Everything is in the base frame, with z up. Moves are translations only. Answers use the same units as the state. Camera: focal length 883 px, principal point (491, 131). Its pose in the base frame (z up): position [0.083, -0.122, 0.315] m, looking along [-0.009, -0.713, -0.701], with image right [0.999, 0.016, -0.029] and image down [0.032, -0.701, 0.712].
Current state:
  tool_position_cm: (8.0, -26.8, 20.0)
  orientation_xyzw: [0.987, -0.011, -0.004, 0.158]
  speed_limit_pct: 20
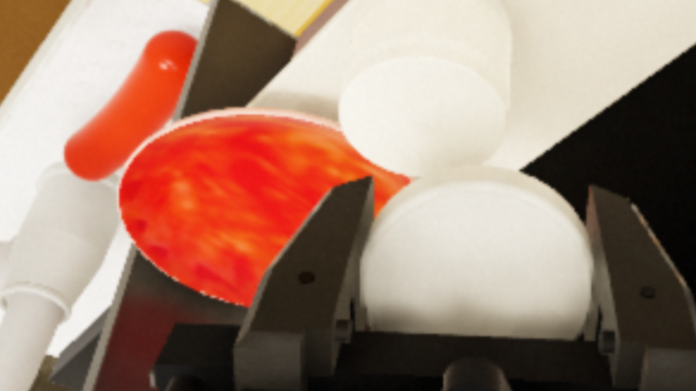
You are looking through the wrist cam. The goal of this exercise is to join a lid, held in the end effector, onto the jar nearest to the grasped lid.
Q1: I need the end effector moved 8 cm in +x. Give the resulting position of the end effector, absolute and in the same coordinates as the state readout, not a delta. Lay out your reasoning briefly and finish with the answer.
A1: Now at (8.0, -26.8, 20.0)
Move by (8.0, 0.0, 0.0)
x: 8.0 + 8.0 = 16.0
y: -26.8 + 0.0 = -26.8
z: 20.0 + 0.0 = 20.0
So: (16.0, -26.8, 20.0)
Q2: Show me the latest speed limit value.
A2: 20%
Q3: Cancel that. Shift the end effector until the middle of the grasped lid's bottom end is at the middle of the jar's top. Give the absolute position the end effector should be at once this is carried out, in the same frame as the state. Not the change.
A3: (6.6, -27.1, 15.8)
